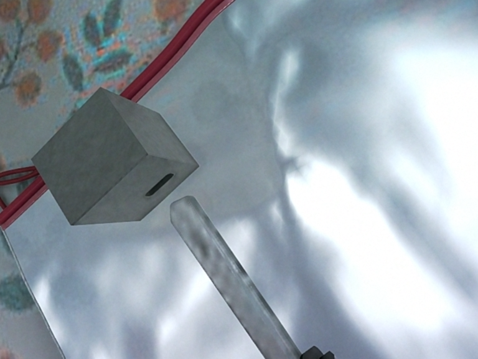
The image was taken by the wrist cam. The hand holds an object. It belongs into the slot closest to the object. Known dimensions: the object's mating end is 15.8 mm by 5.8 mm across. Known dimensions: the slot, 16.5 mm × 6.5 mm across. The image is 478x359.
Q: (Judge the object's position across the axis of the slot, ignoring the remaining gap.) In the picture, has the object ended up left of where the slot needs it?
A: No
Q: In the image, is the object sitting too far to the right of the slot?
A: Yes
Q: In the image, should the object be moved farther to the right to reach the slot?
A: No
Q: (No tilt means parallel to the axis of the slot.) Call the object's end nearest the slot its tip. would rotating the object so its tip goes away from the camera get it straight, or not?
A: yes
